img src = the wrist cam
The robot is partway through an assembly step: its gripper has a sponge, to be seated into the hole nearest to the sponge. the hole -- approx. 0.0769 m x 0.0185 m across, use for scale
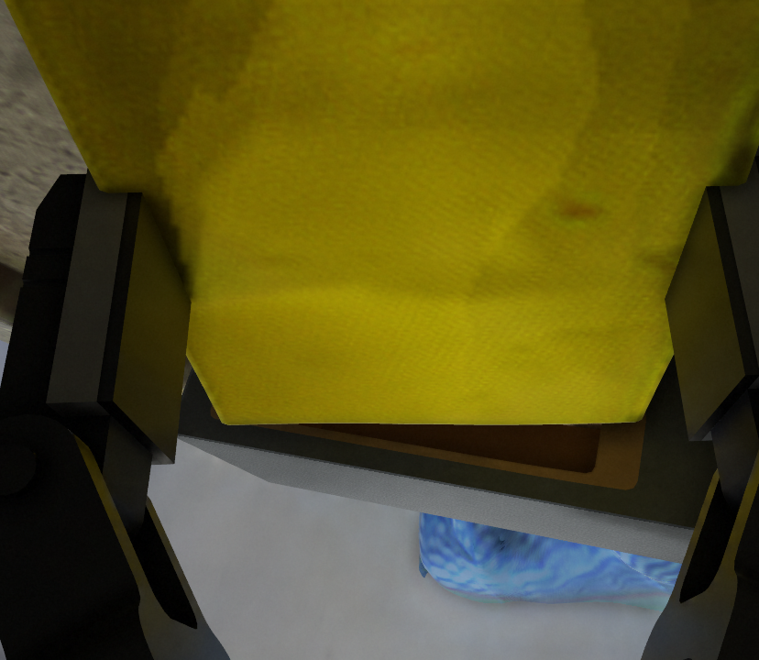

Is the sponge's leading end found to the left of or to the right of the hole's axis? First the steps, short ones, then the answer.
Leading end at (431, 390), hole at (413, 401)
Gap along the axis ≈ 15.4 mm
Pushed straight in, it lands at (455, 415)
Its miss has a component of 42.0 px to the right
Scale that way ≈ 4.77 px/mm
Offset = 42.0 / 4.77 = 8.8 mm
=> right
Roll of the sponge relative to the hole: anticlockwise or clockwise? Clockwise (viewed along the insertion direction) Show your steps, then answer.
Across its leading end, its midline runs from (225, 393) to (634, 387)
Matched to the hole, that would run from (240, 344) to (634, 439)
So it's rolled about 16° anticlockwise
=> anticlockwise
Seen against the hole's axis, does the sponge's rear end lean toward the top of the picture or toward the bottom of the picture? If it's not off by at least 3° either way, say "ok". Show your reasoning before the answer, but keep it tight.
Leading end at (431, 390)
50 mm back along its center line: (427, 207)
If it were straight, that would be at (314, 265)
The difference has a component of 53.6 px toward the top of the picture
At about 6.62 px/mm, that's 53.6 / 6.62 = 8.1 mm
Its rear end leans asin(8.1 / 50) = 9° that way, so its leading end points toward the bottom of the picture
=> up
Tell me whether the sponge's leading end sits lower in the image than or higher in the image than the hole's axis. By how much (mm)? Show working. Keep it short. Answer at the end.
Leading end at (431, 390), hole at (413, 401)
Gap along the axis ≈ 15.4 mm
Pushed straight in, it lands at (455, 415)
Its miss has a component of 17.5 px toward the bottom of the picture
Scale that way ≈ 4.74 px/mm
Offset = 17.5 / 4.74 = 3.7 mm
=> lower, 3.7 mm
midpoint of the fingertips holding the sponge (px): (425, 165)
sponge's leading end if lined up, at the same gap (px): (387, 376)
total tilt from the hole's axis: 19°
